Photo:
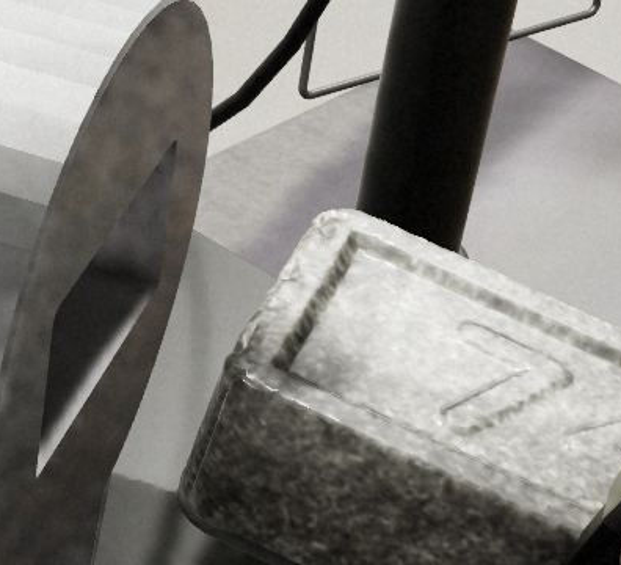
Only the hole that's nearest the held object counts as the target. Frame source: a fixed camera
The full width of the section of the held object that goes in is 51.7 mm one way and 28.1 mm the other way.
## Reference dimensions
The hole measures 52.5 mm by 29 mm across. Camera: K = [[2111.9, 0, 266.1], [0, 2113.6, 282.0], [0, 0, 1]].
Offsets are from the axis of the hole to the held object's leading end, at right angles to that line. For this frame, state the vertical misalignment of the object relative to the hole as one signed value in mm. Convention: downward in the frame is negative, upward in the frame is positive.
-1.1 mm
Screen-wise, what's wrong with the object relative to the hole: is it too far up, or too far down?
It's too far down on the screen.
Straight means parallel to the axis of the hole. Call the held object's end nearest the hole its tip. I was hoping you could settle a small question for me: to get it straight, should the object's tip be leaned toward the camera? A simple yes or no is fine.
No
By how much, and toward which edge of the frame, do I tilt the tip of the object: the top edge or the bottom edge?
7° toward the bottom edge
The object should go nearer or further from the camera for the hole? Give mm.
Nearer, 7.0 mm.
